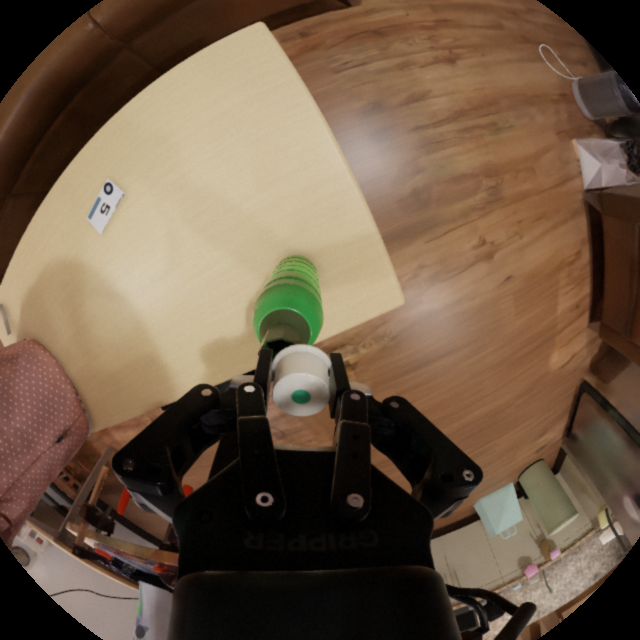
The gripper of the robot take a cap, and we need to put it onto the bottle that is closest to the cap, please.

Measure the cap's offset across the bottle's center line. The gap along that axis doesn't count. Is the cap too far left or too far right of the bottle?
right

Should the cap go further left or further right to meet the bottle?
left

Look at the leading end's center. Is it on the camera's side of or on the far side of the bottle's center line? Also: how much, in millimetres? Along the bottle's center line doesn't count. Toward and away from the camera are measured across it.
4.5 mm to the camera's side

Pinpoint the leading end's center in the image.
[302, 370]

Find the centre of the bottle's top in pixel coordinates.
[280, 357]

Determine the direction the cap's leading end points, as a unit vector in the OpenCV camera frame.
[-0.03, -0.43, 0.90]

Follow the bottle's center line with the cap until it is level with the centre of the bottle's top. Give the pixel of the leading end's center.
[302, 354]
